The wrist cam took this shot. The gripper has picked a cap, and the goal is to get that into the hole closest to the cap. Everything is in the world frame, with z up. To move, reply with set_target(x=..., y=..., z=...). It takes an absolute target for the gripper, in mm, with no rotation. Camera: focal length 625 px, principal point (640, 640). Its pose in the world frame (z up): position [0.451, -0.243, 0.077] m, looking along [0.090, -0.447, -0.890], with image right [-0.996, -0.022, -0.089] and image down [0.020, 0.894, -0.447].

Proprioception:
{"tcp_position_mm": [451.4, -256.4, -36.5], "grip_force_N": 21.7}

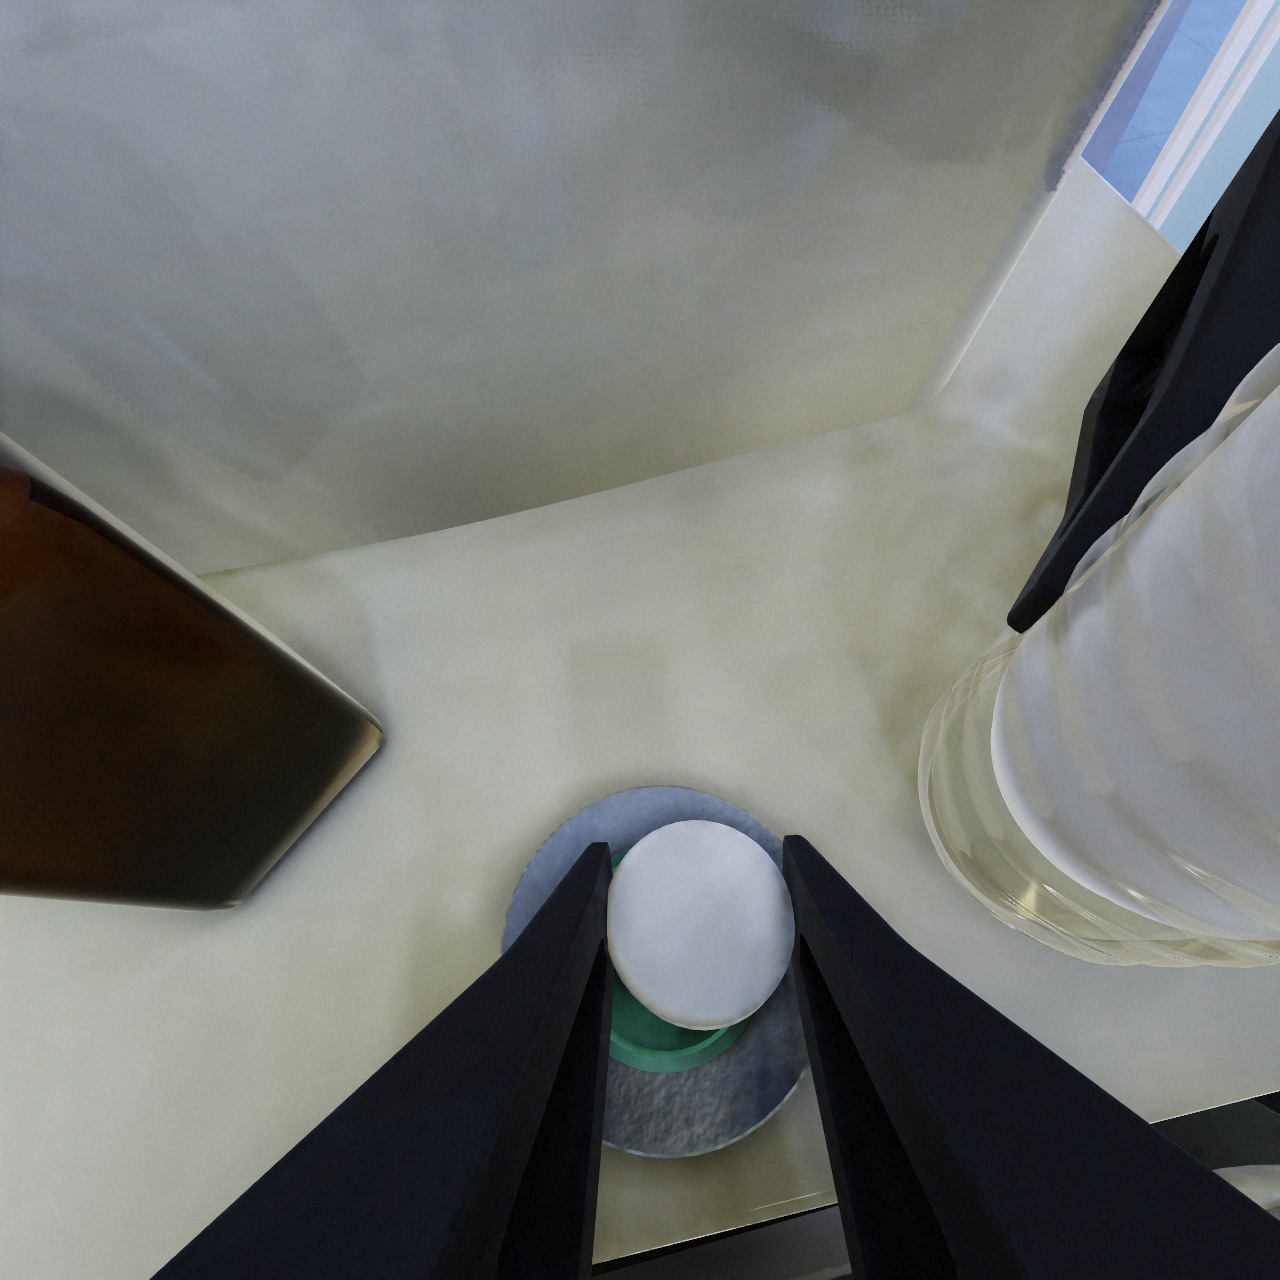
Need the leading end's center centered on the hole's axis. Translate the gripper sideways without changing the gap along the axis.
set_target(x=458.3, y=-252.9, z=-36.5)

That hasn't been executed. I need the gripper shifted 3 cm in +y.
set_target(x=451.4, y=-226.4, z=-36.5)
